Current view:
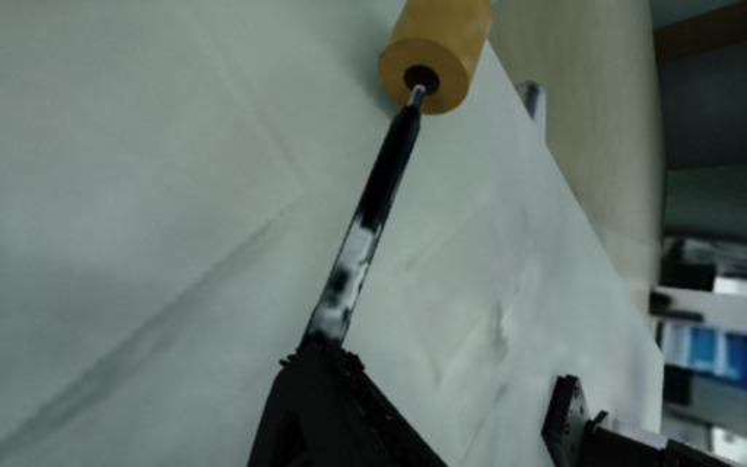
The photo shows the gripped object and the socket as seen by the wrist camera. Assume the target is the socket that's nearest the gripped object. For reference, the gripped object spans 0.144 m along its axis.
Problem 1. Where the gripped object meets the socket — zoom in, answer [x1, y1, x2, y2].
[380, 10, 530, 160]
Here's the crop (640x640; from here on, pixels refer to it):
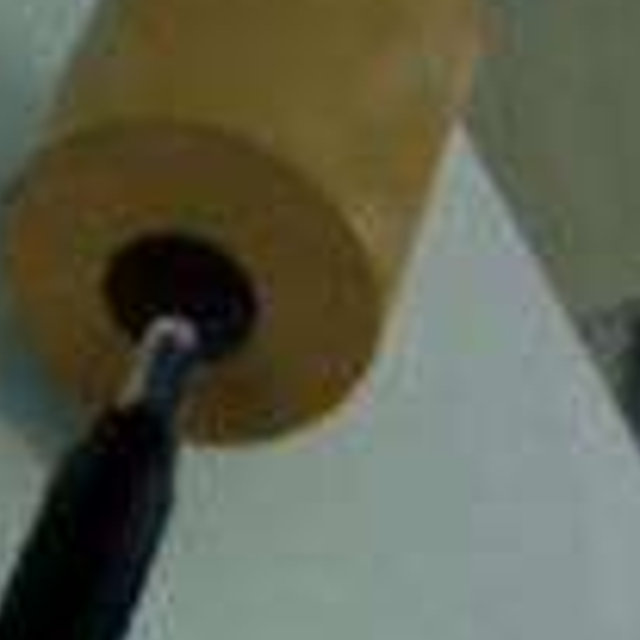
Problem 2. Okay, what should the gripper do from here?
It's lined up and straight, so guide it straight in.
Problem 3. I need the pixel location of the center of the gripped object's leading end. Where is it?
[172, 339]
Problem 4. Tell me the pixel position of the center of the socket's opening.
[179, 302]
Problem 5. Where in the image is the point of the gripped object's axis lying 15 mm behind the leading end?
[120, 473]
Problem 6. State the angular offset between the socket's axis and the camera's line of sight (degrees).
46
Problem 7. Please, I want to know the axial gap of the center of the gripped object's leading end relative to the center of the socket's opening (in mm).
5.7
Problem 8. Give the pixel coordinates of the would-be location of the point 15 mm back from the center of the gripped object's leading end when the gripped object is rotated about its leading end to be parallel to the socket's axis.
[117, 474]
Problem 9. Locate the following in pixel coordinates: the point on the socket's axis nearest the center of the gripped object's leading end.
[160, 350]
